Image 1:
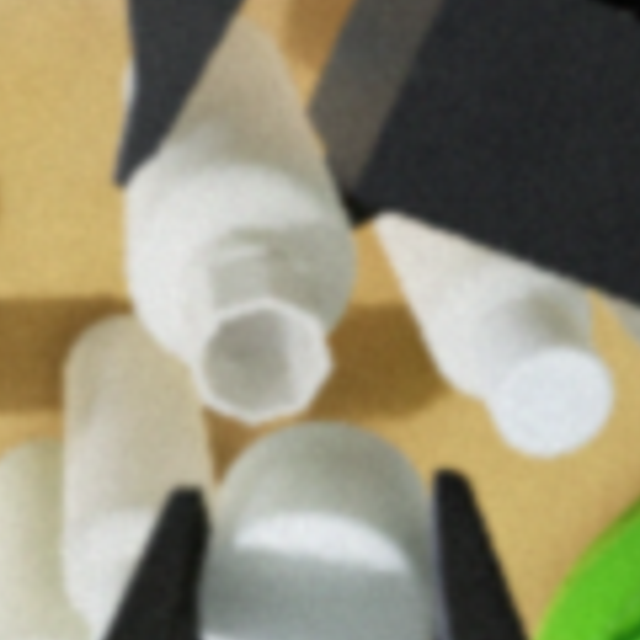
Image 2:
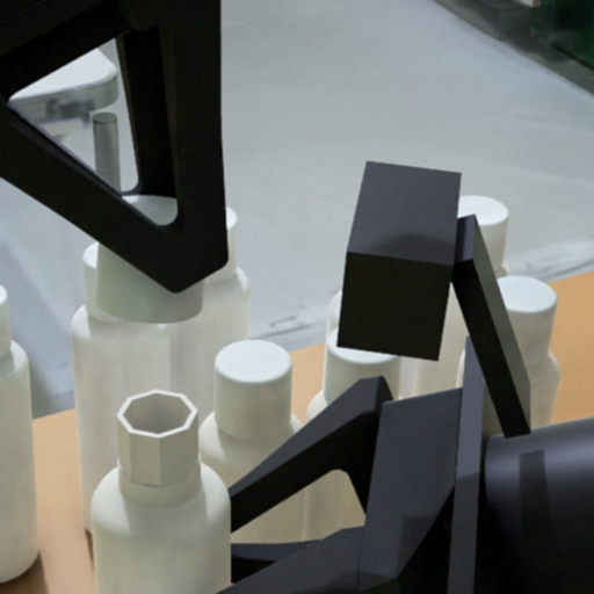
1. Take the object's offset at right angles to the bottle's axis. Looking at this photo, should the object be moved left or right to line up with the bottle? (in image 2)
It should be moved right.
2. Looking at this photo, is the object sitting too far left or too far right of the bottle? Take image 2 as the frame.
It's sitting too far left.
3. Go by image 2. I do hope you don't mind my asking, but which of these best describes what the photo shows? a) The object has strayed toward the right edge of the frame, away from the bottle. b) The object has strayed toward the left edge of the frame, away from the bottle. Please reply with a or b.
b
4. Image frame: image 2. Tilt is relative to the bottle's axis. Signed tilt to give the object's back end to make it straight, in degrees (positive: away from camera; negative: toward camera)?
-12°
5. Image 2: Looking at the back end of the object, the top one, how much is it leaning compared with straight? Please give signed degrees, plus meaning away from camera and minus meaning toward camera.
+12°
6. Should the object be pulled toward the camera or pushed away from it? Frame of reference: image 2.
pushed
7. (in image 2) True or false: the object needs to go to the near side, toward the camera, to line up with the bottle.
False
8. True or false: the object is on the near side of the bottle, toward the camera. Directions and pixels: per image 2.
True
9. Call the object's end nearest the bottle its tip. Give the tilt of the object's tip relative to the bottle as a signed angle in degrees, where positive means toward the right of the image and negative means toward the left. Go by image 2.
-6°
